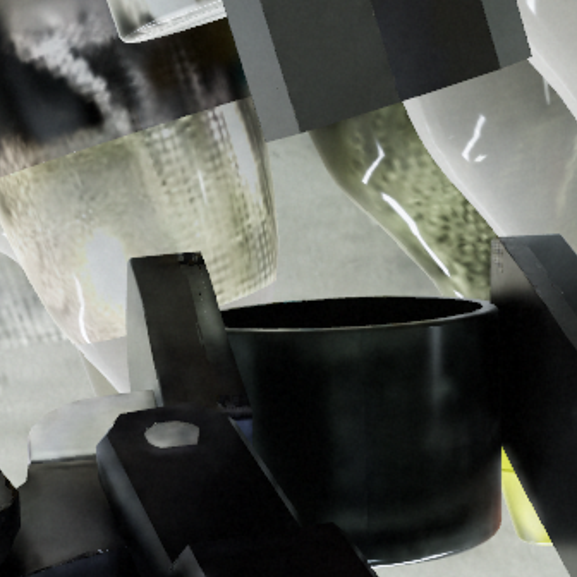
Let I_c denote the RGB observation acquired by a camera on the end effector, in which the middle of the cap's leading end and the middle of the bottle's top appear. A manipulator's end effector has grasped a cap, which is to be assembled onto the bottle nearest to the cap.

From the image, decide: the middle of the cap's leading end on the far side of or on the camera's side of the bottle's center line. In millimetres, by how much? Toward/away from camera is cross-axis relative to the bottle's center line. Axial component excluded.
Unclear from this view: somewhere between 10.0 mm to the camera's side and 9.0 mm to the far side. I'd look again from closer, or from another side.
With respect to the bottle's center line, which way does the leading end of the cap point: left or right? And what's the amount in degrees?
Right, 14°
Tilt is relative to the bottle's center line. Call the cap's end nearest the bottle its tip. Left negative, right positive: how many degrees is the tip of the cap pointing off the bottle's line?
14°
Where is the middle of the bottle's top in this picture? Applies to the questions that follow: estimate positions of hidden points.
[396, 100]
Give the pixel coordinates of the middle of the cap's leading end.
[337, 310]
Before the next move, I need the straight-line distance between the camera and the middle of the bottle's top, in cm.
17.6 cm
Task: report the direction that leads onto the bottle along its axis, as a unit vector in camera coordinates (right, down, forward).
[-0.31, -0.94, -0.11]
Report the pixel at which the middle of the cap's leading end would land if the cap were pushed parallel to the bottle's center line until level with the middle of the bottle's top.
[284, 137]
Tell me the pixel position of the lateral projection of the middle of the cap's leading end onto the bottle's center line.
[447, 273]
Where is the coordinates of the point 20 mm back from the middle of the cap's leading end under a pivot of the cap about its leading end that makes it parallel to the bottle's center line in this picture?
[391, 486]
